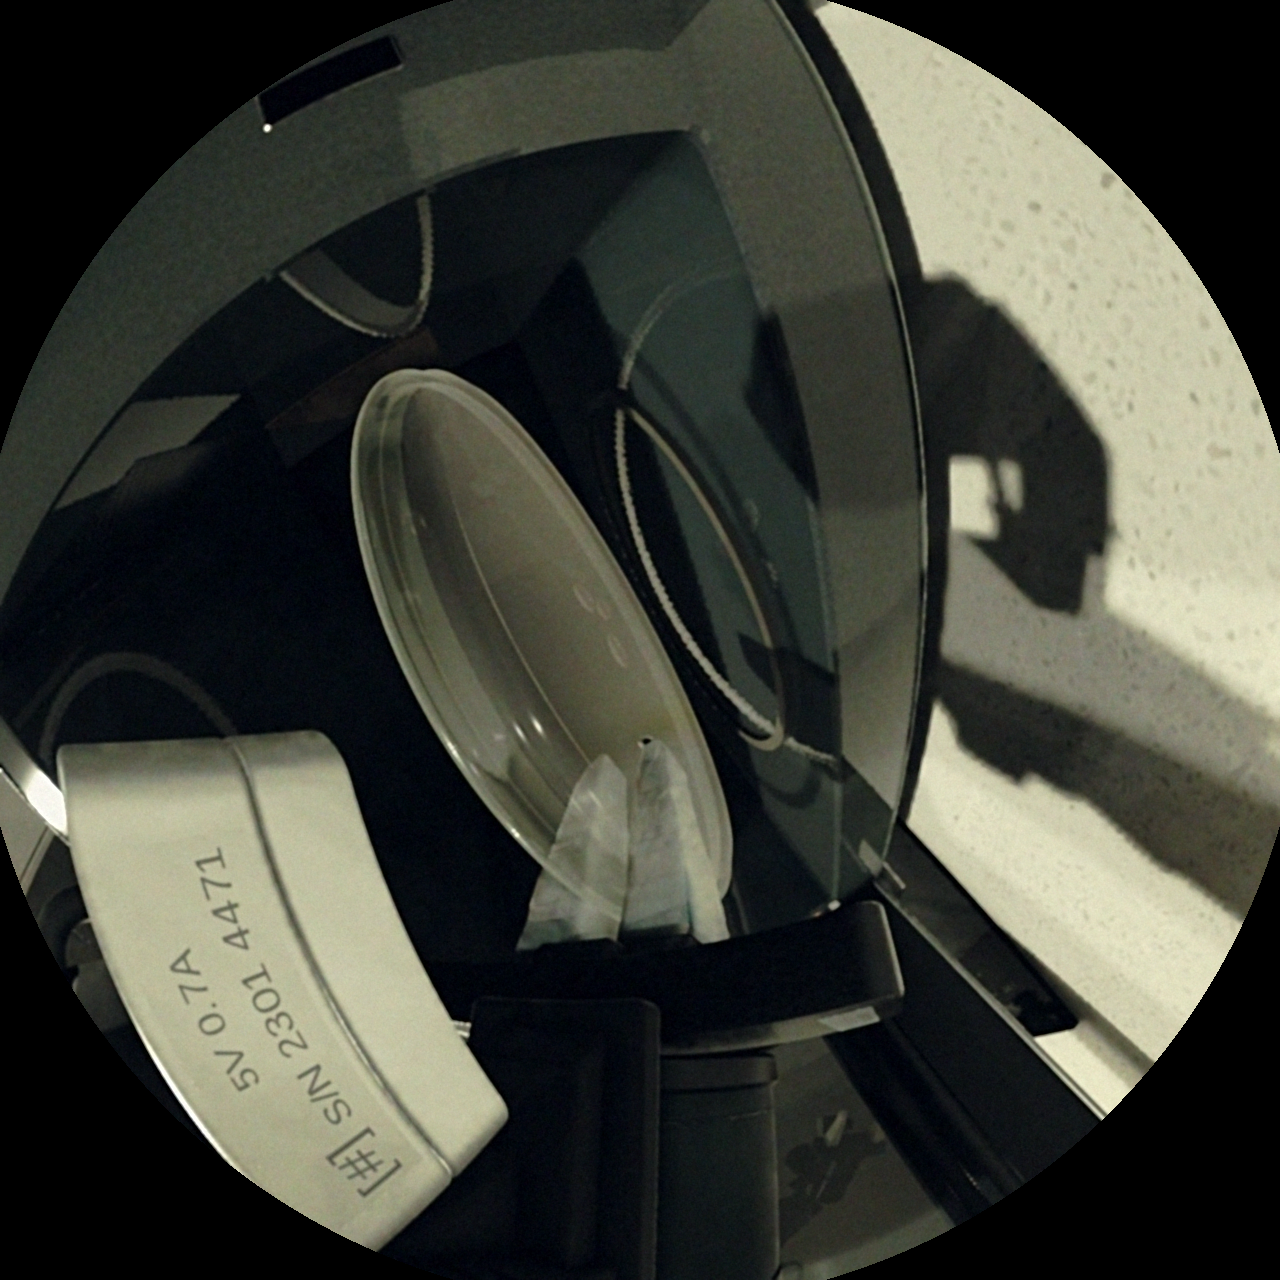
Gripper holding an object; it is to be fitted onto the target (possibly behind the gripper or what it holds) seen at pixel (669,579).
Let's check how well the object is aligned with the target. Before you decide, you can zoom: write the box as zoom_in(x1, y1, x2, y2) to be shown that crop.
zoom_in(240, 170, 980, 910)
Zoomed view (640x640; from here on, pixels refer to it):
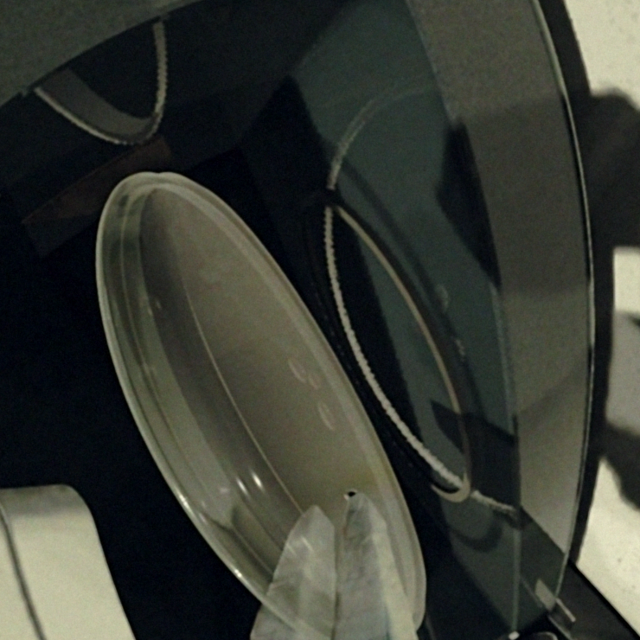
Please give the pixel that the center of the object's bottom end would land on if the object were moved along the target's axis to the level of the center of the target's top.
[373, 357]
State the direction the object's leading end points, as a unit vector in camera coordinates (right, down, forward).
[0.87, -0.47, -0.14]
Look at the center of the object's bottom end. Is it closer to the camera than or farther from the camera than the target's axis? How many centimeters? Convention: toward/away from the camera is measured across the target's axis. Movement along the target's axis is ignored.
Can't tell exactly from this view: probably between 0.70 cm closer and 0.50 cm farther. A closer look or another angle would help.
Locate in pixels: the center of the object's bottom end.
[322, 383]
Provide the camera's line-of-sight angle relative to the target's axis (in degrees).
78 degrees
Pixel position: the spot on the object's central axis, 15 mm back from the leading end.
[299, 396]
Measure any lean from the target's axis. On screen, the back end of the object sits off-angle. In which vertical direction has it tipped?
Down
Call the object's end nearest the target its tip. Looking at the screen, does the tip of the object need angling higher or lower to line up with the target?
Lower
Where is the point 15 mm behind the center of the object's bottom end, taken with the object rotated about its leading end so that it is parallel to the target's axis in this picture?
[298, 395]
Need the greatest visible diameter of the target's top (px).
342 px
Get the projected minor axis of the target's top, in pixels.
86 px
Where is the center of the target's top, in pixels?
[371, 353]
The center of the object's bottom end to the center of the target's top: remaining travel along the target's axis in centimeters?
3.17 cm
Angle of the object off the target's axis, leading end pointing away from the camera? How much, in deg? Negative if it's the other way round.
-14
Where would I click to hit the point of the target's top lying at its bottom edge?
[441, 496]
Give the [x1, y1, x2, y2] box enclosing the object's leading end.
[166, 179, 427, 614]
